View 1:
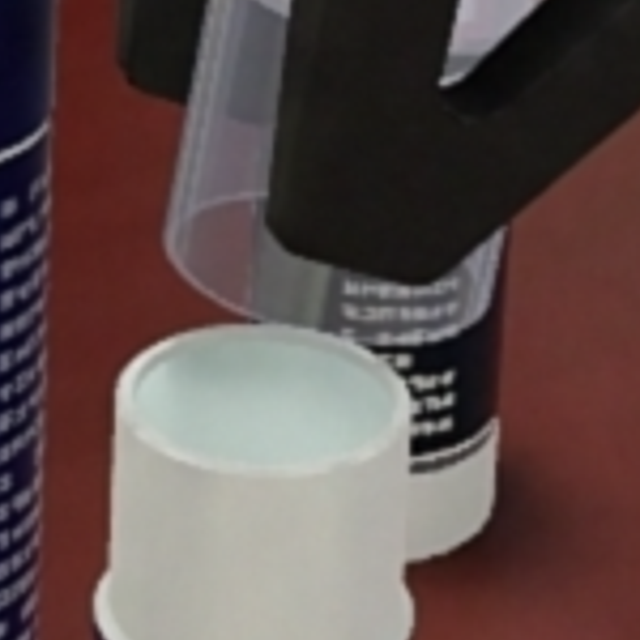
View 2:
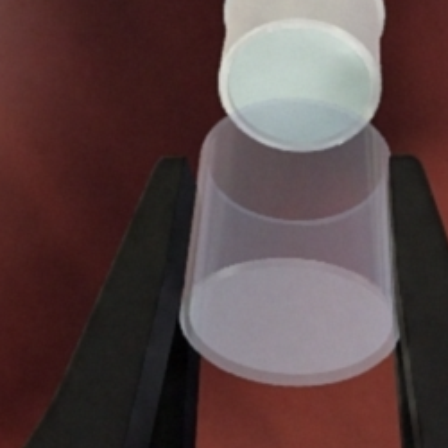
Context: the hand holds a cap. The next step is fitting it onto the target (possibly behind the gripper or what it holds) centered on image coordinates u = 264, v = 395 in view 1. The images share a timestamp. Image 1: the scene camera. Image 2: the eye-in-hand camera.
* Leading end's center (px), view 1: (327, 267)
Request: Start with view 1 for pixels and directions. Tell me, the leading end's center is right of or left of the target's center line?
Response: Right
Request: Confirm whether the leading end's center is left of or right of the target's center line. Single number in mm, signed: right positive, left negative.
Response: 4.2
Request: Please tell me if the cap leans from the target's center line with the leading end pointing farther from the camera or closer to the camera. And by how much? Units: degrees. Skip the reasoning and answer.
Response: Closer, 4°
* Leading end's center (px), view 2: (295, 164)
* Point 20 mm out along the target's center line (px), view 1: (275, 165)
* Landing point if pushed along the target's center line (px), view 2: (298, 116)
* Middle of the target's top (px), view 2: (298, 89)
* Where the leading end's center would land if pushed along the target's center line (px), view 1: (321, 386)
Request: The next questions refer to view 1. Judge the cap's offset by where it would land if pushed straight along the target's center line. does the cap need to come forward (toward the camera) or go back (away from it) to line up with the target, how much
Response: forward, 1.8 mm
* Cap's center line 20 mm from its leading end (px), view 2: (291, 294)
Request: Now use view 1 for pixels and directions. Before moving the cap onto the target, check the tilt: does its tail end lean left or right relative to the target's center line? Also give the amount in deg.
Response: Right, 8°
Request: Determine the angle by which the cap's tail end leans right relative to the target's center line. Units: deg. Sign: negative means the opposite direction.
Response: 8
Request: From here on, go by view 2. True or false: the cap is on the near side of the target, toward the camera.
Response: False
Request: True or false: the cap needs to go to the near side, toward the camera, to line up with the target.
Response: True
